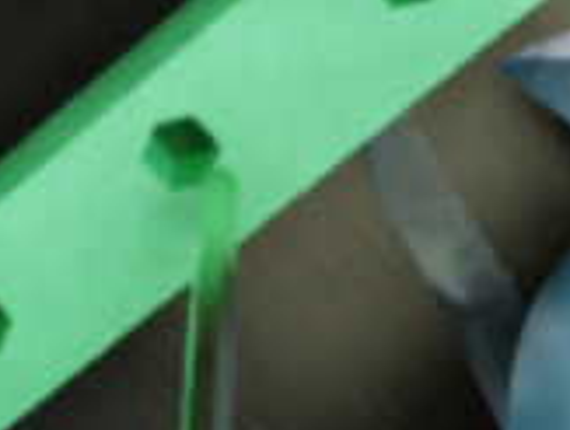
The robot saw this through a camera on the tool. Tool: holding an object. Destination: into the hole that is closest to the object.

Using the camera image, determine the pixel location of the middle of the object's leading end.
(219, 181)

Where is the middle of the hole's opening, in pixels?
(181, 153)

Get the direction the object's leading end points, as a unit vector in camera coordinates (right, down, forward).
[0.09, -0.42, 0.90]

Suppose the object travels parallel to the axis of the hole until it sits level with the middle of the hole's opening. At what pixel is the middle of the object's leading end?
(220, 172)

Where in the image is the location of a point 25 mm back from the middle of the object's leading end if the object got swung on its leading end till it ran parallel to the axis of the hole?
(213, 253)

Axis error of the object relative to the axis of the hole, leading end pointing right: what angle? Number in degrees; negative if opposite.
1.2

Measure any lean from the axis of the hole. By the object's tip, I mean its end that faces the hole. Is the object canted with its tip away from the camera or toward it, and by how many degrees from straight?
Tip toward the camera, 4.7°

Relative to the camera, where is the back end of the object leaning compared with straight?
Away from the camera

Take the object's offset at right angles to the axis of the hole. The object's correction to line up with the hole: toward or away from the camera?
Toward

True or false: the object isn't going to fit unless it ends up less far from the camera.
True
